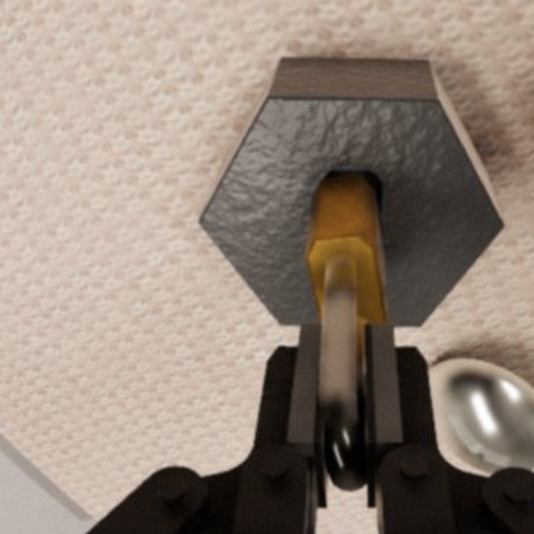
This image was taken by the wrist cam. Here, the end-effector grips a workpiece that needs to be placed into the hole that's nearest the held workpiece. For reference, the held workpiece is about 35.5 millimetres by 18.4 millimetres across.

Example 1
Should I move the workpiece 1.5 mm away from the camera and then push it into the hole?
No. Twist the workpiece 9° clockwise, as seen from its tail end. Then make that move, and guide it straight in.
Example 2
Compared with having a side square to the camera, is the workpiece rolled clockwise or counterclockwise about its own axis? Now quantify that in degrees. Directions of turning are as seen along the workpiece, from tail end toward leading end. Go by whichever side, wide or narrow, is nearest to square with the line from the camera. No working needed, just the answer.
counterclockwise, 10°
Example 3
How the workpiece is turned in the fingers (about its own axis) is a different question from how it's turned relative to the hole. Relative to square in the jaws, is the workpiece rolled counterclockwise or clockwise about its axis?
counterclockwise
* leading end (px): x=349, y=226
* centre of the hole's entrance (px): x=351, y=224
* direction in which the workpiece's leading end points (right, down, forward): [-0.07, -0.57, 0.82]
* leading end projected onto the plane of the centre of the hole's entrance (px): x=349, y=220
